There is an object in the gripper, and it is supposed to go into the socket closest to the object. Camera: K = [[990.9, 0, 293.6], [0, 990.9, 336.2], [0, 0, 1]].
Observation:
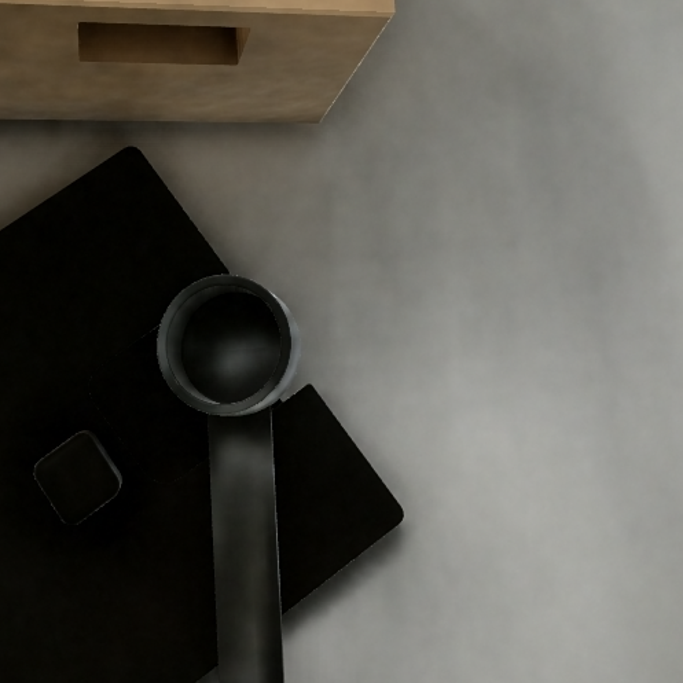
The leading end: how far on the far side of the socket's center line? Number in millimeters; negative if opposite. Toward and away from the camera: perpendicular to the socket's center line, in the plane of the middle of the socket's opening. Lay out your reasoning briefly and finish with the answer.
Leading end at (226, 279), socket at (162, 45)
Gap along the axis ≈ 32.2 mm
Pushed straight in, it lands at (216, 56)
Its miss has a component of 12.1 px away from the camera
Scale that way ≈ 2.87 px/mm
Offset = 12.1 / 2.87 = 4.2 mm
Answer: 4.2
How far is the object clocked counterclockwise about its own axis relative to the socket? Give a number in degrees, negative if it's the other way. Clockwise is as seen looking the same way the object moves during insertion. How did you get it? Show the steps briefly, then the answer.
Across its leading end, its midline runs from (192, 282) to (261, 275)
Matched to the socket, that would run from (190, 280) to (261, 278)
So it's rolled about 21° counterclockwise
Answer: 21
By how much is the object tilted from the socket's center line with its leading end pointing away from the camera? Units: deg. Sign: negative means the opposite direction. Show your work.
If it were straight, the object would be seen about 80° from end-on
It's seen about 80° from end-on
Its tail end leans 80 - 80 = 0°
Answer: 0
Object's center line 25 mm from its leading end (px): (236, 460)
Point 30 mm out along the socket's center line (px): (171, 259)
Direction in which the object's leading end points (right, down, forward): [-0.06, -0.99, 0.10]
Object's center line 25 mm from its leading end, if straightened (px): (235, 460)
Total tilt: 1 degree
